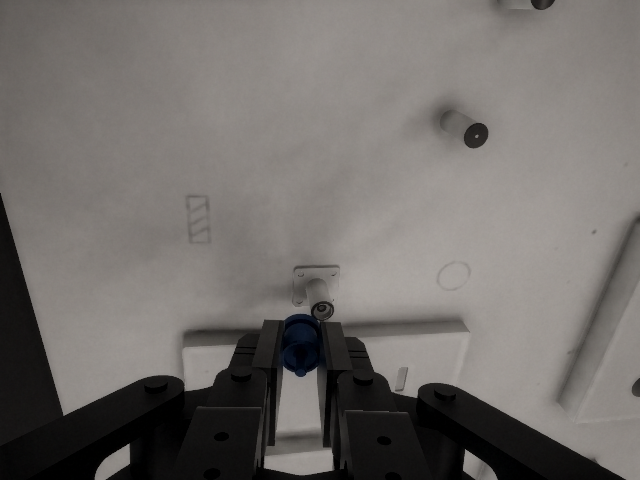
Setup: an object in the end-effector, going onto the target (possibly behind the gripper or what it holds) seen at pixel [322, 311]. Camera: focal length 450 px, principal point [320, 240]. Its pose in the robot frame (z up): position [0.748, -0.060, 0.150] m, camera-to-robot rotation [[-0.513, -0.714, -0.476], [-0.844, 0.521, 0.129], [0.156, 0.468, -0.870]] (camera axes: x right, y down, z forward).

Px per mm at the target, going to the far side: 2.2
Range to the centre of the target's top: 16.1 cm
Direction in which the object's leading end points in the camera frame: [-0.02, -0.41, 0.91]
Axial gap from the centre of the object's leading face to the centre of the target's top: 0.0019 m
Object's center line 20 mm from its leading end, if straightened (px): [308, 370]
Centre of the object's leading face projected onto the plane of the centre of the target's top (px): [300, 326]
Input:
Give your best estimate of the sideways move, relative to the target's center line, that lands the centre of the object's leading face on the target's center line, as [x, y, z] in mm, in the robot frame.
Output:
[0.5, -9.9, 0.0]
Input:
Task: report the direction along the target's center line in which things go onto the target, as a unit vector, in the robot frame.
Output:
[0.00, 0.00, -1.00]
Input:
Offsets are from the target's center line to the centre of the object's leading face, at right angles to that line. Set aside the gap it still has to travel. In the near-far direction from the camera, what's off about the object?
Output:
It's too far from the camera.
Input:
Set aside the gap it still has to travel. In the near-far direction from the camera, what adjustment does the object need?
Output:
Move it nearer the camera.
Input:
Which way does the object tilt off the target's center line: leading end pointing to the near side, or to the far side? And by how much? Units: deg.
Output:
Far side, 5°
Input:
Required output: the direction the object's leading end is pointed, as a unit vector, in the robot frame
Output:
[-0.13, -0.08, -0.99]
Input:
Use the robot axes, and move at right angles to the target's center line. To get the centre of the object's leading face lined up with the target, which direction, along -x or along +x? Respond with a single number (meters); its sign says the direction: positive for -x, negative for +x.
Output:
-0.0005
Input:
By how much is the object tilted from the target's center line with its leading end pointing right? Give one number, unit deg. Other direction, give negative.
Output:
7
